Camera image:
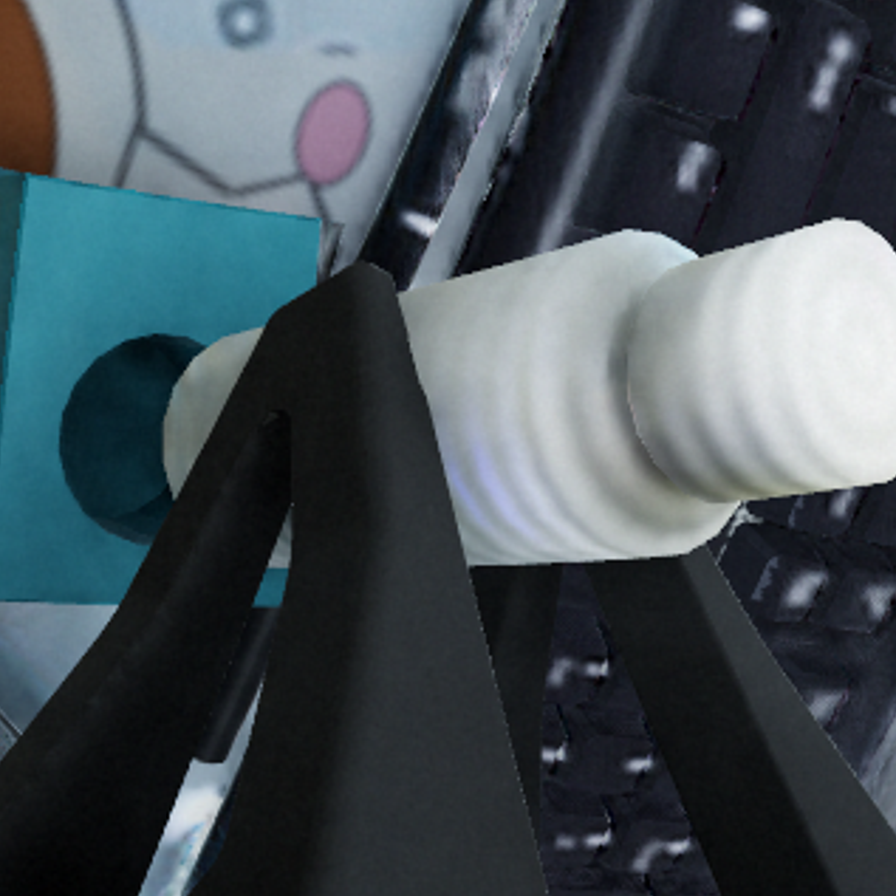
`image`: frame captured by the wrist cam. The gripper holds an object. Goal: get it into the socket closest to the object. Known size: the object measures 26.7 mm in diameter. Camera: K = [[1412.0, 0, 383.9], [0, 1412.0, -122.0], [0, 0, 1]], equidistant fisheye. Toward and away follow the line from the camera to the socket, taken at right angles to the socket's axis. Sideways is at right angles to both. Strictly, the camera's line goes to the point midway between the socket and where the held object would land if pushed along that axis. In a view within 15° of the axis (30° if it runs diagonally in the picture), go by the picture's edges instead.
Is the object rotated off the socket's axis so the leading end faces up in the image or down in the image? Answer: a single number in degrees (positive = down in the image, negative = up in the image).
11
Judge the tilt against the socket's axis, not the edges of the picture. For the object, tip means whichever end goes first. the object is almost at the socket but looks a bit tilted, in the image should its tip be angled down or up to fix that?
its tip should be angled up.
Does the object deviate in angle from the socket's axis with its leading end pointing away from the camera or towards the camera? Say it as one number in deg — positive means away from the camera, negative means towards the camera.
-2
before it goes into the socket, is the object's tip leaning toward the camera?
yes
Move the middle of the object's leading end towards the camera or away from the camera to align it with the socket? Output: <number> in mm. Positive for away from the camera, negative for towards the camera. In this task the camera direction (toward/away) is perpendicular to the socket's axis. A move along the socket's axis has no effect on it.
0
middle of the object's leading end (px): [260, 449]
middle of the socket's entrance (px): [161, 440]
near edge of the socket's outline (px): [62, 412]
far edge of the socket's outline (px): [255, 464]
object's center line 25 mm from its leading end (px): [398, 432]
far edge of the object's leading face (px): [354, 473]
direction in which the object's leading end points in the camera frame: [-0.60, 0.38, 0.70]
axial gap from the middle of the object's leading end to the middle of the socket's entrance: 26 mm
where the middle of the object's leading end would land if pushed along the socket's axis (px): [166, 425]
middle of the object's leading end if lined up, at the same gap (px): [254, 466]
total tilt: 11 deg
